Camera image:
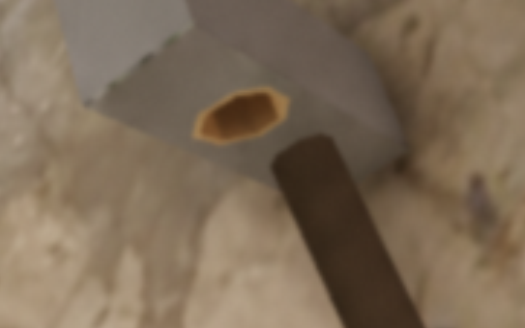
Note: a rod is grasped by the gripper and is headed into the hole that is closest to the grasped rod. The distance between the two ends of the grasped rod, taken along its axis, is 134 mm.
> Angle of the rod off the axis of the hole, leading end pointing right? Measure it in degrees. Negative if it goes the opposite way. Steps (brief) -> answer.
Leading end at (301, 151)
30 mm back along its center line: (373, 305)
If it were straight, that would be at (357, 302)
The difference has a component of 15.1 px right
At about 6.2 px/mm, that's 15.1 / 6.2 = 2.4 mm
Its tail end leans asin(2.4 / 30) = 5° that way, so its leading end points left
So: -5
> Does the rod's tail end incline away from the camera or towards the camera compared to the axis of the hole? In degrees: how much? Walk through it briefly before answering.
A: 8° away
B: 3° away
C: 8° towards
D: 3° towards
Leading end at (301, 151)
30 mm back along its center line: (373, 305)
If it were straight, that would be at (357, 302)
The difference has a component of 10.1 px away from the camera
At about 2.39 px/mm, that's 10.1 / 2.39 = 4.2 mm
Its tail end leans asin(4.2 / 30) = 8° that way, so its leading end points towards the camera
So: A
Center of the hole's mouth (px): (241, 117)
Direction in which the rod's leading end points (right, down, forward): [-0.43, -0.85, 0.31]
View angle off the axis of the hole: 56°
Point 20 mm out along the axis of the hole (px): (273, 210)
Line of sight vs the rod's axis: 67°
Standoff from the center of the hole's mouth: 13.0 mm
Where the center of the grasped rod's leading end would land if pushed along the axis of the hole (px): (279, 93)
